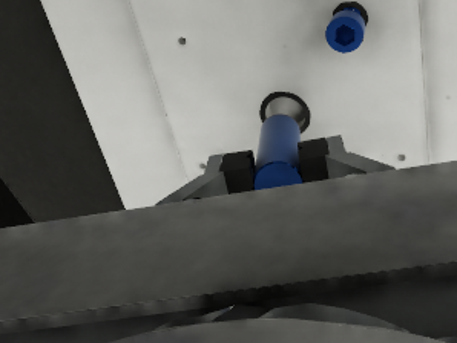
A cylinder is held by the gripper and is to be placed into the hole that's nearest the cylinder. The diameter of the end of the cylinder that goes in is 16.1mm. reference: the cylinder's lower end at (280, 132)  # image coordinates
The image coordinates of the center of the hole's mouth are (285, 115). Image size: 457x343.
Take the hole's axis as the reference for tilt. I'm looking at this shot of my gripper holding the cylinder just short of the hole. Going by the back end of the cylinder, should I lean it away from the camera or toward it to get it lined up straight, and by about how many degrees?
Away from the camera, 15°
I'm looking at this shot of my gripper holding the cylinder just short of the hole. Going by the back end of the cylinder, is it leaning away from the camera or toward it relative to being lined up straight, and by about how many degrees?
Toward the camera, 15°
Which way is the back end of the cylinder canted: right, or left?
It's canted right.
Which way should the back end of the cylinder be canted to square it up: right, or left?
It should be canted left.
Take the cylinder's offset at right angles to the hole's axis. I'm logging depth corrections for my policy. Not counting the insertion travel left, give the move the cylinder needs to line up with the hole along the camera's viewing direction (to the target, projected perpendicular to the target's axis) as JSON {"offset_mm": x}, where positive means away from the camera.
{"offset_mm": -2.1}
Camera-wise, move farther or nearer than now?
Nearer
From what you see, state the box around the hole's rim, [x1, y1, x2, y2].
[265, 97, 305, 133]
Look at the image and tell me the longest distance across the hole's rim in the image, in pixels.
41 px
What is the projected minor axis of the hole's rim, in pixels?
35 px
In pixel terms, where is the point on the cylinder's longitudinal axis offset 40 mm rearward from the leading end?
(278, 171)
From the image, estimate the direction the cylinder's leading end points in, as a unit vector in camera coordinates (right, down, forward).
[0.06, -0.33, 0.94]
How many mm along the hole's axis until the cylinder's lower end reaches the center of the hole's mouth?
10.6 mm
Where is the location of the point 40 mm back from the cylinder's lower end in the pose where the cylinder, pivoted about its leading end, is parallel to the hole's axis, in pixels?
(255, 189)
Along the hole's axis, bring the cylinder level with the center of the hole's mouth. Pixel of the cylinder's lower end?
(285, 120)
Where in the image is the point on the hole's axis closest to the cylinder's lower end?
(279, 127)
